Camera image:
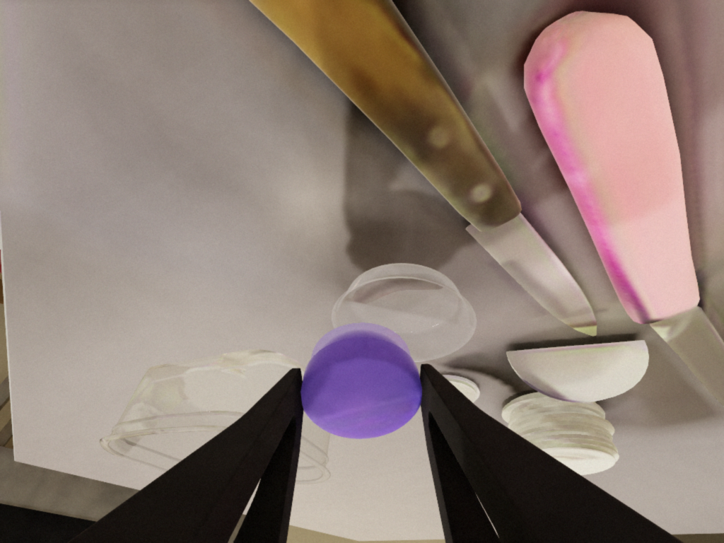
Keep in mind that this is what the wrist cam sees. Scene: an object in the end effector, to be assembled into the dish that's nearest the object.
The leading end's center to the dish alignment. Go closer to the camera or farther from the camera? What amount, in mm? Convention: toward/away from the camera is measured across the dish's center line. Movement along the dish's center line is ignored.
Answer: Farther, 2.2 mm
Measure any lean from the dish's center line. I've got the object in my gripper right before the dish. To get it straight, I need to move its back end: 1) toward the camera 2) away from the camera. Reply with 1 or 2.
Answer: 2
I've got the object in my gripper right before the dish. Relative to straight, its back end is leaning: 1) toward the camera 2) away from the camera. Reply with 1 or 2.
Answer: 1
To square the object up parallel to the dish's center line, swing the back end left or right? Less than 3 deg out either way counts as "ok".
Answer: Left
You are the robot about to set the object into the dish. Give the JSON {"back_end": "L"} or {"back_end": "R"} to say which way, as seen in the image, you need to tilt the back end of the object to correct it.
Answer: {"back_end": "L"}
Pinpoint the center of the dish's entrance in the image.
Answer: (401, 324)
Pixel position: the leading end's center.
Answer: (360, 362)
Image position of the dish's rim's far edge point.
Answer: (397, 359)
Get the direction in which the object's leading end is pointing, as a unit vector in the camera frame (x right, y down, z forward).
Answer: [-0.02, -0.47, 0.88]
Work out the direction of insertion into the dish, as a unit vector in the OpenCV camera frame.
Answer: [0.11, -0.71, 0.70]
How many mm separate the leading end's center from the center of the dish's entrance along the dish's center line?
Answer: 20.3 mm
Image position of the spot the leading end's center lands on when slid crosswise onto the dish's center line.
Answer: (400, 368)
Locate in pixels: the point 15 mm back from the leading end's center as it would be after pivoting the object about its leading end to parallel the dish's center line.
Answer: (356, 400)
